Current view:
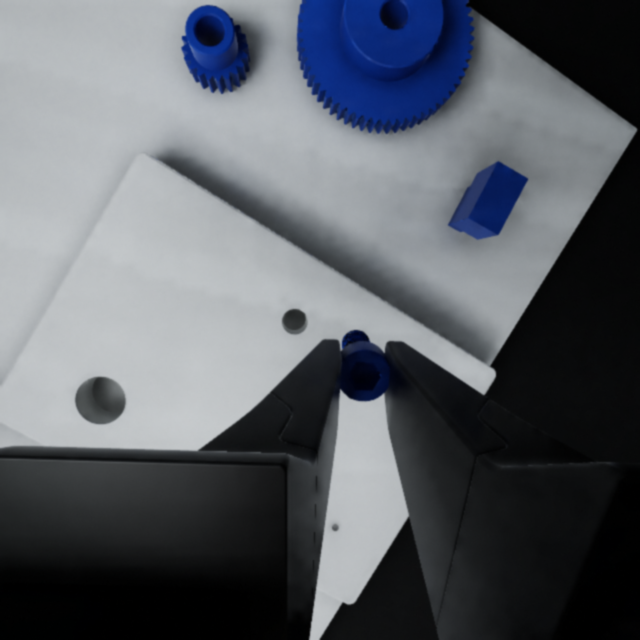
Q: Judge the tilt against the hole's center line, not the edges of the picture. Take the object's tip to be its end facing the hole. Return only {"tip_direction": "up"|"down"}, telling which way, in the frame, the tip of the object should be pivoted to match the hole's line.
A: {"tip_direction": "down"}
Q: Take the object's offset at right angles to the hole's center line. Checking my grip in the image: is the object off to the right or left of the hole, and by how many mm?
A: Right, 16.6 mm
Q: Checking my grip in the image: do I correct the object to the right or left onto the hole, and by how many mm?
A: Left, 16.6 mm
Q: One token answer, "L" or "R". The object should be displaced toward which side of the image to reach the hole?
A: L
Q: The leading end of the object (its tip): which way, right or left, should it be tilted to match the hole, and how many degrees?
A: Left, 5°
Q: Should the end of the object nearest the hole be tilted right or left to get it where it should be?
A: left
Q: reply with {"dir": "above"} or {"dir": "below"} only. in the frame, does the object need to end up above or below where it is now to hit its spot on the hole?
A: {"dir": "above"}
